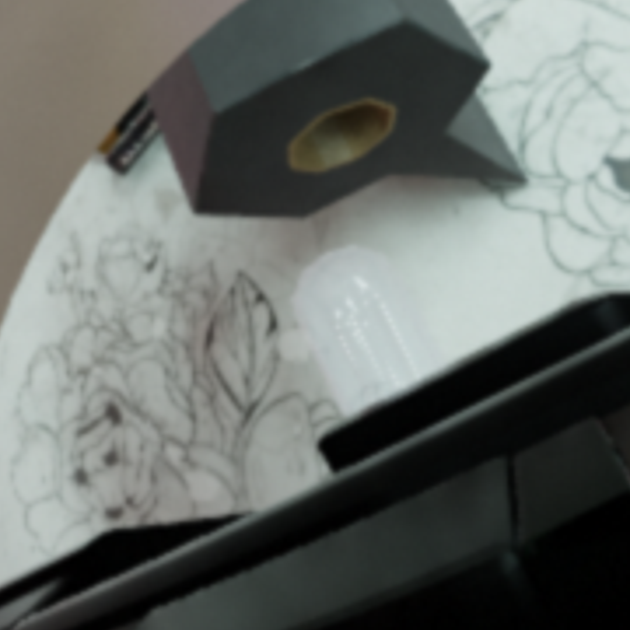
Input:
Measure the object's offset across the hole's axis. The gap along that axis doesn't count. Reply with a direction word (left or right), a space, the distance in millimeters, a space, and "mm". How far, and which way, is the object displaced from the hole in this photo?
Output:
left 11 mm

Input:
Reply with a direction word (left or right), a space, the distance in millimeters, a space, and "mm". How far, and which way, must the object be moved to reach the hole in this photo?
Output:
right 11 mm

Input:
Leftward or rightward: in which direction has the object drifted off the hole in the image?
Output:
Leftward

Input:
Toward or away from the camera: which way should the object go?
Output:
Away from the camera

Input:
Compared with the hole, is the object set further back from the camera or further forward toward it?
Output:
Further forward

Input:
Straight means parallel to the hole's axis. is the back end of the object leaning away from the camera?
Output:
yes

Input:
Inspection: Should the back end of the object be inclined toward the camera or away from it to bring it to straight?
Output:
The back end should be inclined 6.9° toward the camera.

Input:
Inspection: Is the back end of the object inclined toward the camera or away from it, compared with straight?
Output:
The back end is inclined 6.9° away from the camera.
